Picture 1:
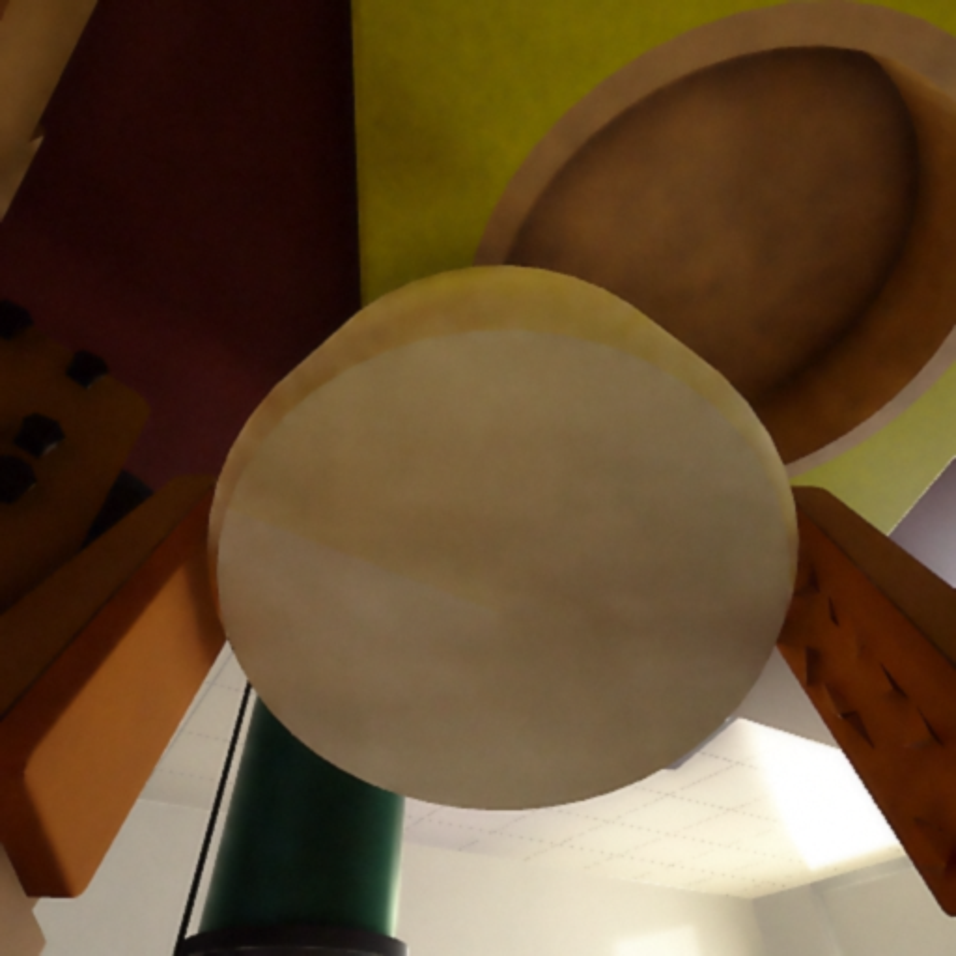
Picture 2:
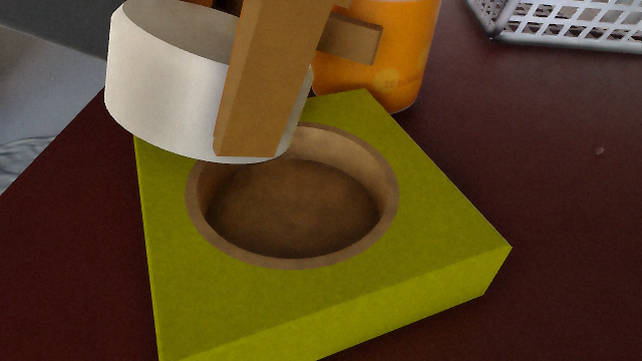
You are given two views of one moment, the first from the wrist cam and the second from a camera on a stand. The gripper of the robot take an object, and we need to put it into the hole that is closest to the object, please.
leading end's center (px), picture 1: x=497, y=494
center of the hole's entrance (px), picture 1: x=725, y=324
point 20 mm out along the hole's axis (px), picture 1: x=790, y=441
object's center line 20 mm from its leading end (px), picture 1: x=500, y=590
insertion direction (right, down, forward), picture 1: [-0.01, -0.70, 0.71]
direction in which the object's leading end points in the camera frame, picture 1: [0.01, -0.40, 0.91]
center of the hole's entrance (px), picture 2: x=294, y=181
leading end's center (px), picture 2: x=205, y=113
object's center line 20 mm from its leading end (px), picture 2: x=221, y=45
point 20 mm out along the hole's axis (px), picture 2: x=294, y=121
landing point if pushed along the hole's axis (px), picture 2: x=211, y=143
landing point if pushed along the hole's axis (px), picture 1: x=494, y=433

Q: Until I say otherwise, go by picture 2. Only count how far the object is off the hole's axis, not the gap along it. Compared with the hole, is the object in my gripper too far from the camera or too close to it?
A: It's too far from the camera.

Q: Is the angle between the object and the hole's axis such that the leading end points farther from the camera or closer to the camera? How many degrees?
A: closer, 8°

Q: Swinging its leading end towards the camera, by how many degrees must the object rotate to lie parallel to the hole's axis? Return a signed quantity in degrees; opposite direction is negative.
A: -8

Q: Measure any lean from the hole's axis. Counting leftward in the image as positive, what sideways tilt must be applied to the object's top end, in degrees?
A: 19°

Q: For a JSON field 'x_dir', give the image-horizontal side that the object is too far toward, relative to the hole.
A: left

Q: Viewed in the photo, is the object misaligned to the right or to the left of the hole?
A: Left
